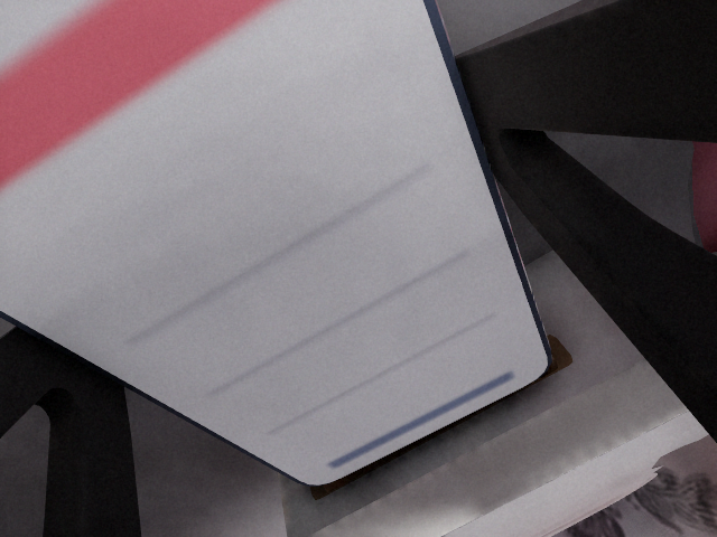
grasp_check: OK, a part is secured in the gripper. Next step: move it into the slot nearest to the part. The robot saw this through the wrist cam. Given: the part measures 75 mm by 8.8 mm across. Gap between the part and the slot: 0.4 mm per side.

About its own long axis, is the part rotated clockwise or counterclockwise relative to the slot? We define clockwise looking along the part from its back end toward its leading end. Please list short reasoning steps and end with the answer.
Across its leading end, its midline runs from [322, 474] to [539, 365]
Matched to the slot, that would run from [322, 478] to [536, 361]
So it's rolled about 2° clockwise
=> Clockwise
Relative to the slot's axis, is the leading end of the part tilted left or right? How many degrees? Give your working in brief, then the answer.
Leading end at [426, 421]
50 mm back along its center line: [340, 325]
If it were straight, that would be at [343, 329]
The difference has a component of 3.1 px left
At about 4.58 px/mm, that's 3.1 / 4.58 = 0.7 mm
Its back end leans asin(0.7 / 50) = 1° that way, so its leading end points right
=> Right, 1°
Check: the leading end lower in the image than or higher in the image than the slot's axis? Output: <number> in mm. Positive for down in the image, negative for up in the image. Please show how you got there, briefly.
Leading end at [426, 421], slot at [432, 418]
Gap along the axis ≈ 5.4 mm
Pushed straight in, it lands at [432, 428]
Its miss has a component of 10.7 px down in the image
Scale that way ≈ 3.43 px/mm
Offset = 10.7 / 3.43 = 3.1 mm
=> 3.1
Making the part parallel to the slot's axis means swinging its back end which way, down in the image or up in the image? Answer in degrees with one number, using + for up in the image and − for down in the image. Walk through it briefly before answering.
Leading end at [426, 421]
50 mm back along its center line: [340, 325]
If it were straight, that would be at [343, 329]
The difference has a component of 5.0 px up in the image
At about 4.12 px/mm, that's 5.0 / 4.12 = 1.2 mm
Its back end leans asin(1.2 / 50) = 1° that way, so its leading end points down in the image
=> -1
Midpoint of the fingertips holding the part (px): [259, 220]
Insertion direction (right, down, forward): [0.44, 0.61, 0.67]
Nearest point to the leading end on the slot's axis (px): [426, 410]
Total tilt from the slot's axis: 2°
